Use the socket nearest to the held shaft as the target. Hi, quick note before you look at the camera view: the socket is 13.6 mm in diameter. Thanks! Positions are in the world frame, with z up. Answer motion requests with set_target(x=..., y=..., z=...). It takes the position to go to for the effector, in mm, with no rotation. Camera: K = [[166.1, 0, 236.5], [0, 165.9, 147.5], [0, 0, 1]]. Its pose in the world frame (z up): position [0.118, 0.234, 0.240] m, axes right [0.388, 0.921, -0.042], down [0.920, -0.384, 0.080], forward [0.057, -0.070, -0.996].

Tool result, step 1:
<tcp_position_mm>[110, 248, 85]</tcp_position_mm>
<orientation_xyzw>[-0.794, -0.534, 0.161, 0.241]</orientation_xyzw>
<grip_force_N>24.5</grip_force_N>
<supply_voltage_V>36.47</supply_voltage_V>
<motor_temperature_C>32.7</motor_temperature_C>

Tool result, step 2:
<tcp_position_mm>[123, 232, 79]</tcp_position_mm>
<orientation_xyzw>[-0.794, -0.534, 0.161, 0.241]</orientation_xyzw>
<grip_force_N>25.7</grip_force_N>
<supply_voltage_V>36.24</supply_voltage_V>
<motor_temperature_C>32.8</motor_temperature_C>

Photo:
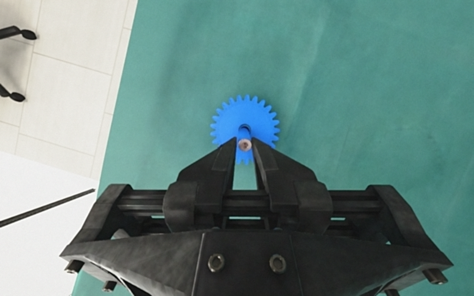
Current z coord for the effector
79
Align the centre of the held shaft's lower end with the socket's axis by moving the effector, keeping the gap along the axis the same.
set_target(x=121, y=235, z=79)
